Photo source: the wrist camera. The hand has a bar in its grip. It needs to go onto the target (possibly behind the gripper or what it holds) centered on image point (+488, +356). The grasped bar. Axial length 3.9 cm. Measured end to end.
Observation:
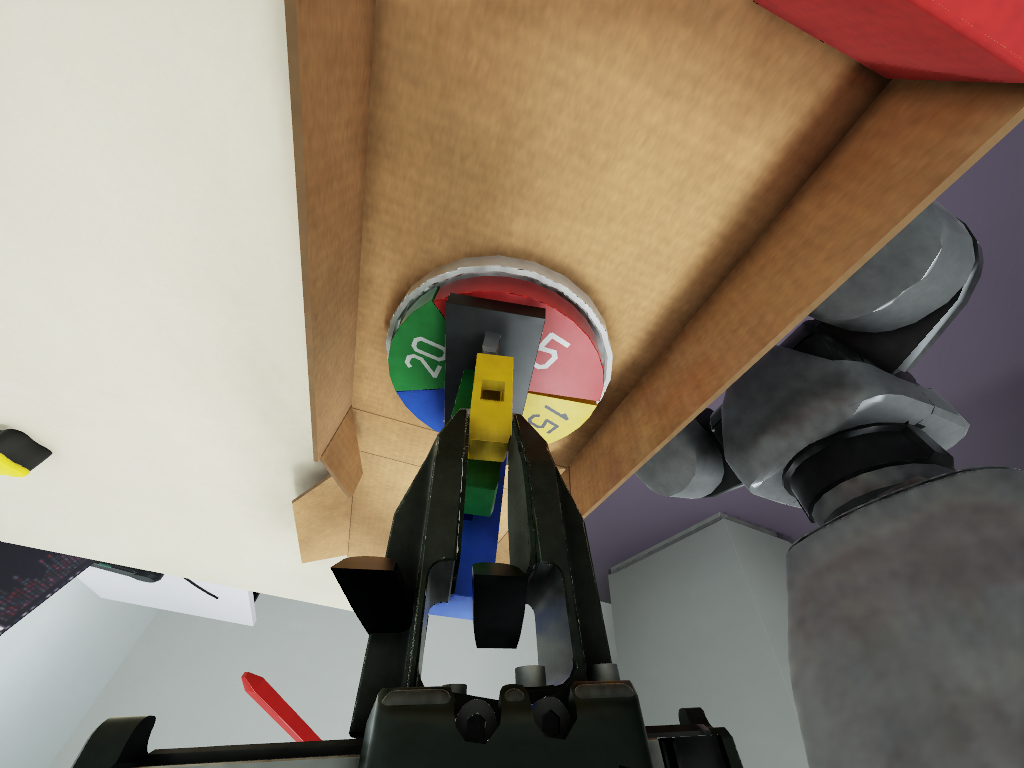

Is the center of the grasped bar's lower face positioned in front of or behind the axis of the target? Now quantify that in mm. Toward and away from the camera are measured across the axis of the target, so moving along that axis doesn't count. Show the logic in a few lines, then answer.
Leading end at (493, 367), target at (488, 356)
Gap along the axis ≈ 2.5 mm
Pushed straight on, it lands at (494, 363)
Its miss has a component of 5.5 px away from the viewer
Scale that way ≈ 1.92 px/mm
Offset = 5.5 / 1.92 = 2.9 mm
So: Behind, 2.9 mm
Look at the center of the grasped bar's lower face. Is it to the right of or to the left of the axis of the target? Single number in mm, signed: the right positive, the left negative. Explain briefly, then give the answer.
Leading end at (493, 367), target at (488, 356)
Gap along the axis ≈ 2.5 mm
Pushed straight on, it lands at (494, 363)
Its miss has a component of 6.5 px to the right
Scale that way ≈ 2.5 px/mm
Offset = 6.5 / 2.5 = 2.6 mm
So: 2.6
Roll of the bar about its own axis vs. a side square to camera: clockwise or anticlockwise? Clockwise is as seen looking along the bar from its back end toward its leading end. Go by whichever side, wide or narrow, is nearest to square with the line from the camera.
Clockwise
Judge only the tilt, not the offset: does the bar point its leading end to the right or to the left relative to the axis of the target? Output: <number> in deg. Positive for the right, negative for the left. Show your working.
Leading end at (493, 367)
30 mm back along its center line: (489, 429)
If it were straight, that would be at (483, 424)
The difference has a component of 6.9 px to the right
At about 2.95 px/mm, that's 6.9 / 2.95 = 2.3 mm
Its back end leans asin(2.3 / 30) = 4° that way, so its leading end points to the left
So: -4
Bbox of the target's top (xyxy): [481, 349, 496, 363]
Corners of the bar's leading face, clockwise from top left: (477, 352), (513, 356), (508, 381), (474, 377)
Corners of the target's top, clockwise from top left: (482, 349), (496, 352), (495, 363), (481, 361)
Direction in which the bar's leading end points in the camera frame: [0.02, -0.74, 0.68]
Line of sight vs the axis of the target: 39 degrees
